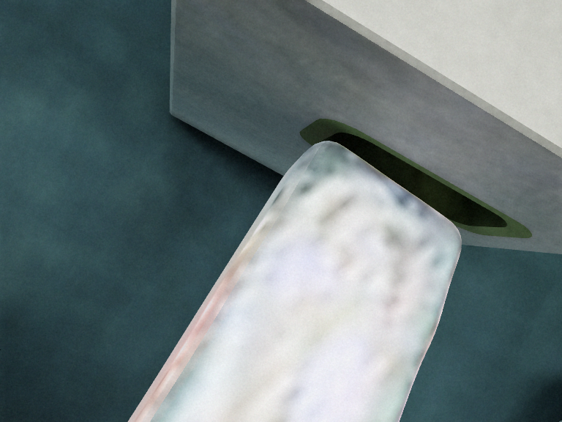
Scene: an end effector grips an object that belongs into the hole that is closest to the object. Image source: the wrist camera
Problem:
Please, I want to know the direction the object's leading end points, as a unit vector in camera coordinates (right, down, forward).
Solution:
[0.46, -0.77, 0.44]
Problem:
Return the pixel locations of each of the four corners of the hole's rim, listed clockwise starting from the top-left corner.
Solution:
(314, 144), (346, 128), (520, 227), (459, 225)
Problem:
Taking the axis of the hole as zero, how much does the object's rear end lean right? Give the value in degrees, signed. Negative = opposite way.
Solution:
0
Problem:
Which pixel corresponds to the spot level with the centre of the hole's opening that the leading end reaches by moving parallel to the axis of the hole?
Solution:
(389, 173)
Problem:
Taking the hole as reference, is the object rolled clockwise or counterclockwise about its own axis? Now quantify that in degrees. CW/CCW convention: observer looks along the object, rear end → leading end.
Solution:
counterclockwise, 1 degree
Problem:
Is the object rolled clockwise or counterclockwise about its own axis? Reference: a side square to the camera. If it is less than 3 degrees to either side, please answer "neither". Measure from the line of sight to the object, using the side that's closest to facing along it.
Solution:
clockwise
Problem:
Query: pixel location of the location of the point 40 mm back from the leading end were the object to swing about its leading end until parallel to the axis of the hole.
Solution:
(289, 379)
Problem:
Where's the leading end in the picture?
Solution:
(379, 194)
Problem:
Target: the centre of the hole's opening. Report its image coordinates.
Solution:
(410, 183)
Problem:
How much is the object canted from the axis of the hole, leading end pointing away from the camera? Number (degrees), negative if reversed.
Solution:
20
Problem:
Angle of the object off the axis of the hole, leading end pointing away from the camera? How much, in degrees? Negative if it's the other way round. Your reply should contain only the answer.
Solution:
20
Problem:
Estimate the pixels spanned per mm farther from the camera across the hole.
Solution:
1.3
